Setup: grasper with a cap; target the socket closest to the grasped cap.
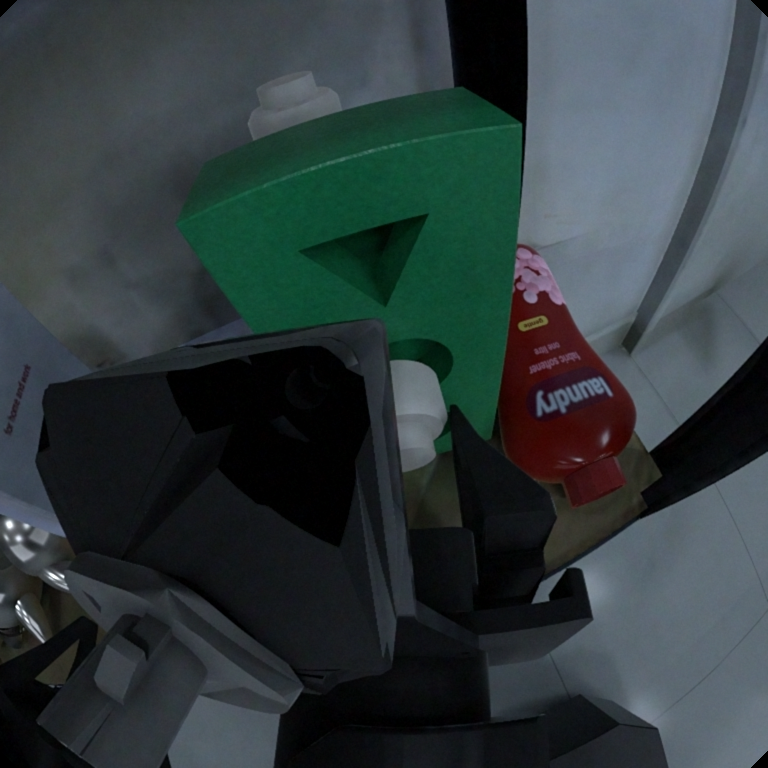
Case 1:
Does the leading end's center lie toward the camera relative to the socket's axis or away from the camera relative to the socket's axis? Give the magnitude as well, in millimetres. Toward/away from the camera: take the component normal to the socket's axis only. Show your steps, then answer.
Leading end at (388, 391), socket at (404, 372)
Gap along the axis ≈ 6.7 mm
Pushed straight in, it lands at (385, 379)
Its miss has a component of 1.8 px away from the camera
Scale that way ≈ 1.19 px/mm
Offset = 1.8 / 1.19 = 1.5 mm
Final answer: 1.5 mm away
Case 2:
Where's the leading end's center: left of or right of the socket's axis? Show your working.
Leading end at (388, 391), socket at (404, 372)
Gap along the axis ≈ 6.7 mm
Pushed straight in, it lands at (385, 379)
Its miss has a component of 20.0 px left
Scale that way ≈ 2.22 px/mm
Offset = 20.0 / 2.22 = 9.0 mm
Final answer: left
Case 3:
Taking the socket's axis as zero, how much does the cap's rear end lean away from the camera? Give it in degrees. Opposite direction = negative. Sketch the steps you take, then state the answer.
If it were straight, the cap would be seen about 60° from end-on
It's seen about 60° from end-on
Its rear end leans 60 - 60 = 0°
Final answer: 0
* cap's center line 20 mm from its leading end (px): (397, 432)
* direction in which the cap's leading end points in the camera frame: [-0.18, -0.83, 0.53]
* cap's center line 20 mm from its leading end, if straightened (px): (398, 432)
